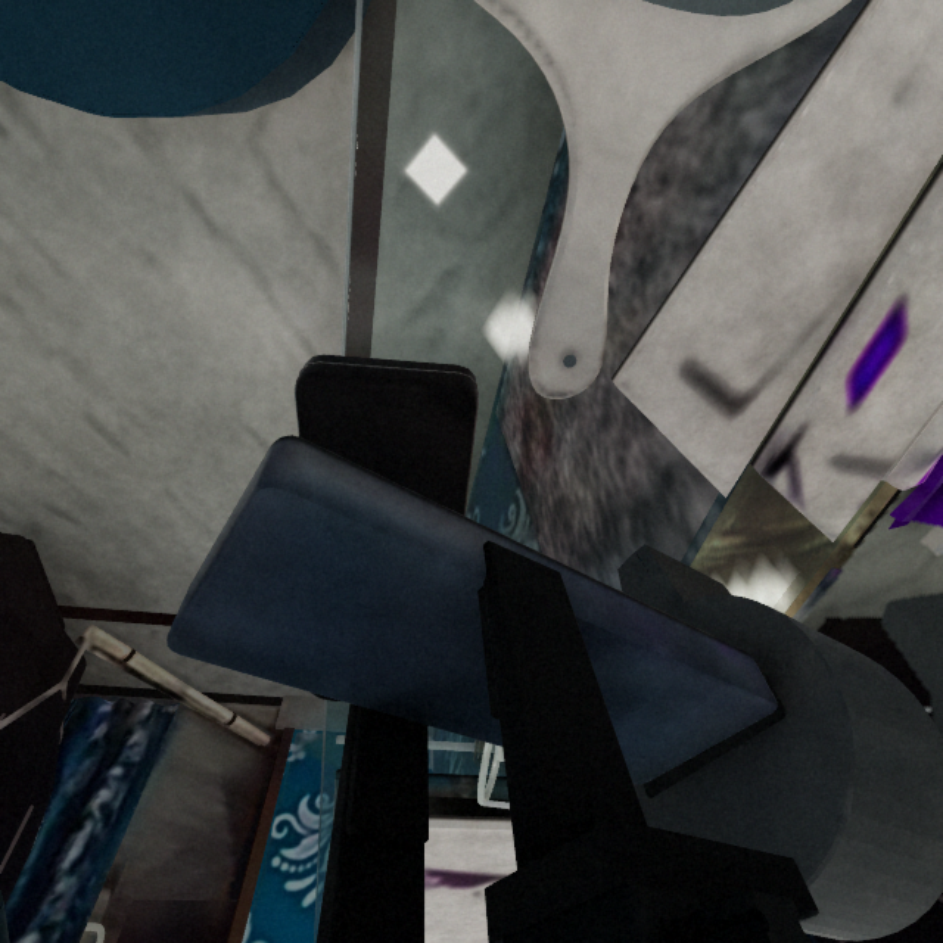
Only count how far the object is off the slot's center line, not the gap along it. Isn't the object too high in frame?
Yes

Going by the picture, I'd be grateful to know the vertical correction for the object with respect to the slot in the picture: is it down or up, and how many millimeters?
Down, 2.1 mm

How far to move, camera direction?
1.6 mm away from the camera.

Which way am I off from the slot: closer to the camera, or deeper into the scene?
Closer to the camera.

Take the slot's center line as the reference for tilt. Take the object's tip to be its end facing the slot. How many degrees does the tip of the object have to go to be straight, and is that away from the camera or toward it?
4°, toward the camera

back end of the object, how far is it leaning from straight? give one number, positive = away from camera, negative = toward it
-4°

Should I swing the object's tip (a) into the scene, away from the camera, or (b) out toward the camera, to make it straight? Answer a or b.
b
